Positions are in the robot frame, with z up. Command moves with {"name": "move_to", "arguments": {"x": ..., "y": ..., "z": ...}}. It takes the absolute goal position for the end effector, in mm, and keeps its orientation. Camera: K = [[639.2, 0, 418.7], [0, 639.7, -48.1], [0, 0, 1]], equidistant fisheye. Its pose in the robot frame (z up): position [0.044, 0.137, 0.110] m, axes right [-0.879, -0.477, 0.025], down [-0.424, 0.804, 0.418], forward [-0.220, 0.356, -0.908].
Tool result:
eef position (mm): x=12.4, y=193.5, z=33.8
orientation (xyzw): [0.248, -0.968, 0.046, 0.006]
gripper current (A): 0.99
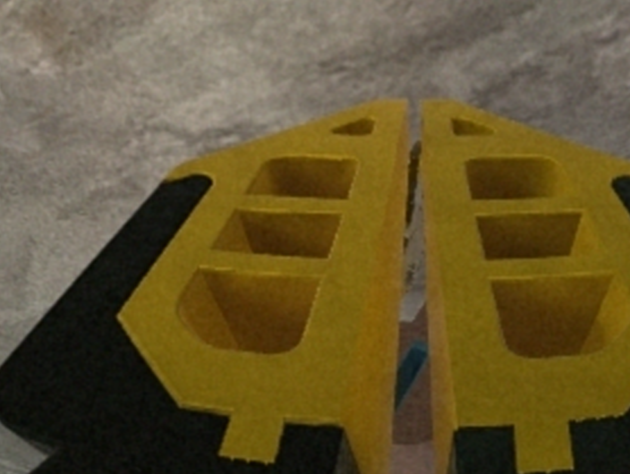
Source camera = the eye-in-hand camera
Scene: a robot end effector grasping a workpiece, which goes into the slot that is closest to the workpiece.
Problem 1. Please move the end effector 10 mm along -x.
{"name": "move_to", "arguments": {"x": 2.4, "y": 193.5, "z": 33.8}}

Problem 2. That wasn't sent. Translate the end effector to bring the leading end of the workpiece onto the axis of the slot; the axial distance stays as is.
{"name": "move_to", "arguments": {"x": 12.9, "y": 193.8, "z": 39.5}}
